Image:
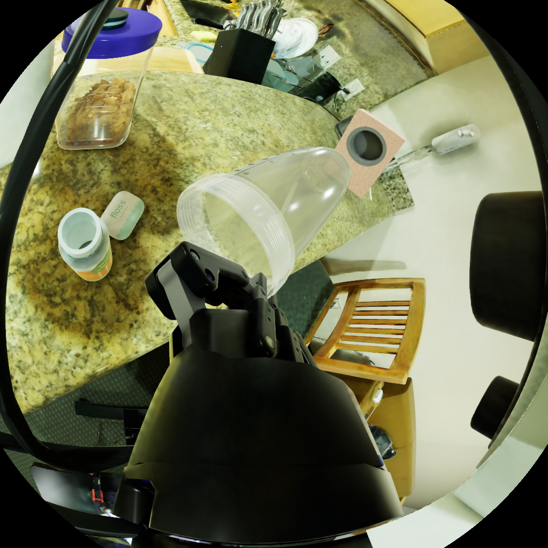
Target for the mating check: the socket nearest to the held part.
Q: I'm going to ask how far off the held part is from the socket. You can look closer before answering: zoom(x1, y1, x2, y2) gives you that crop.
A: zoom(140, 50, 440, 350)
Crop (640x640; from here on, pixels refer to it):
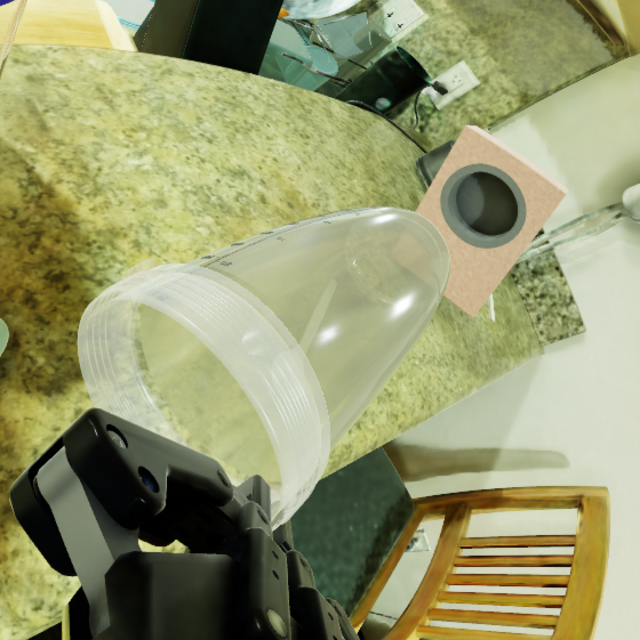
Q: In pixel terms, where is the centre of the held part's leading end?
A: (400, 258)
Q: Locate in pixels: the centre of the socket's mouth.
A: (482, 206)
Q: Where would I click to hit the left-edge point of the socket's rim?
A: (448, 197)
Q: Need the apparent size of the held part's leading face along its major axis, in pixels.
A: 105 px
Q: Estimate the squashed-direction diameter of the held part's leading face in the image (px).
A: 89 px
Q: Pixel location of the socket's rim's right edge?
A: (517, 216)
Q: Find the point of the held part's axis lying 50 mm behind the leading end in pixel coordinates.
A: (363, 283)
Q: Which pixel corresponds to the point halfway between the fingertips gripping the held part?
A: (253, 507)
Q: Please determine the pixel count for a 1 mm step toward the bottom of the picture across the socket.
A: 0.9
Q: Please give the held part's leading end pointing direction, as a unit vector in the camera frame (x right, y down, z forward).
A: [0.58, -0.61, 0.54]
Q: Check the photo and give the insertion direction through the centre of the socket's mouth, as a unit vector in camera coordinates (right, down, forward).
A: [0.56, -0.60, 0.58]
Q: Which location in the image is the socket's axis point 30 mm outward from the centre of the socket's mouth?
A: (476, 210)
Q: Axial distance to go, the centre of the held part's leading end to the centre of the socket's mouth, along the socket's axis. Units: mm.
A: Can't tell exactly at this size: about 243 to 299 mm. A closer look would help.
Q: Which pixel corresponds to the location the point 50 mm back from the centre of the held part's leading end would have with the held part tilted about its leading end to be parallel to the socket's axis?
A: (365, 280)
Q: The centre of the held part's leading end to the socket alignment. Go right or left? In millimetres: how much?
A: left, 8.5 mm
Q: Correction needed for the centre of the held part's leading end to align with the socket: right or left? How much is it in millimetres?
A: left, 8.5 mm
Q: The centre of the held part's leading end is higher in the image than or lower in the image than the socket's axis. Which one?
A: higher
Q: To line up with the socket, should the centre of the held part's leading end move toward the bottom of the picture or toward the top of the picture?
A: down
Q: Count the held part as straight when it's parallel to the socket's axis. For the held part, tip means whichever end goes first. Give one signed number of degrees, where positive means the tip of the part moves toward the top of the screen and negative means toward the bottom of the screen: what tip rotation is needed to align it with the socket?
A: -2
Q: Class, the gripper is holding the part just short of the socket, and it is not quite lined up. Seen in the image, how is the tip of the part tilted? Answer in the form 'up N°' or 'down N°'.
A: up 2°
